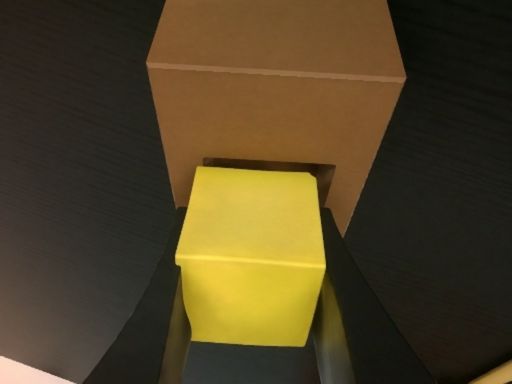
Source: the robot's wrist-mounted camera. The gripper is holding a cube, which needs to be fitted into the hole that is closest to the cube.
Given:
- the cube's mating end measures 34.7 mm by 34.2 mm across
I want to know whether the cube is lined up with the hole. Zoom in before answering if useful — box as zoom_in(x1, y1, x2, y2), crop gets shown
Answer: zoom_in(80, 90, 370, 380)
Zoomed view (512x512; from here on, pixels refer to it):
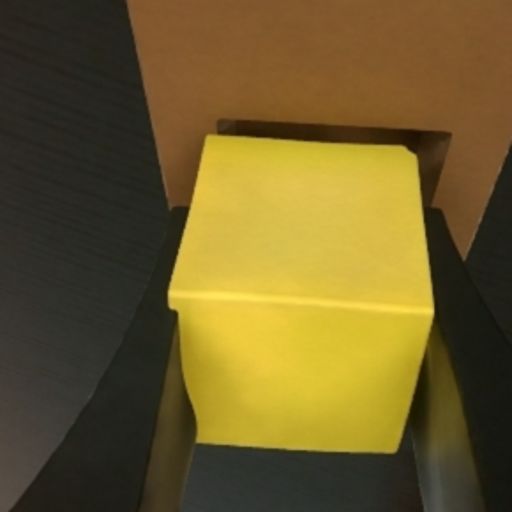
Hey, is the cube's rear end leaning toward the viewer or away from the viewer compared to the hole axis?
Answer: Toward
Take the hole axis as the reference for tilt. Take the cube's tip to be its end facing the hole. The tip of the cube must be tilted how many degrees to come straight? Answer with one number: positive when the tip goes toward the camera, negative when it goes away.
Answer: +14.5°
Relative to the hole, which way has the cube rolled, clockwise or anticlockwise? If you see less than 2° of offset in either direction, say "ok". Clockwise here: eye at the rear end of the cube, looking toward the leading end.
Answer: ok
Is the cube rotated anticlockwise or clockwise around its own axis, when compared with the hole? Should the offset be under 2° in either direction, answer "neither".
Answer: neither
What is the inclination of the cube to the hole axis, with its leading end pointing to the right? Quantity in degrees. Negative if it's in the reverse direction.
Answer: -1.4
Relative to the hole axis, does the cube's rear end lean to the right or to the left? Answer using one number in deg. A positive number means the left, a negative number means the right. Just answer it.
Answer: -1.4
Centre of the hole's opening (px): (327, 193)
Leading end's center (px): (305, 216)
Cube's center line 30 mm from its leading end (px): (300, 354)
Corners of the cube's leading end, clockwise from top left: (204, 131), (416, 144), (389, 288), (209, 278)
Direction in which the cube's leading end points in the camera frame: [0.01, -0.63, 0.78]
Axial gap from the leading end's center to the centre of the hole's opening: 5.0 mm
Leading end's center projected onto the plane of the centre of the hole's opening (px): (306, 194)
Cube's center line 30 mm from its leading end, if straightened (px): (295, 380)
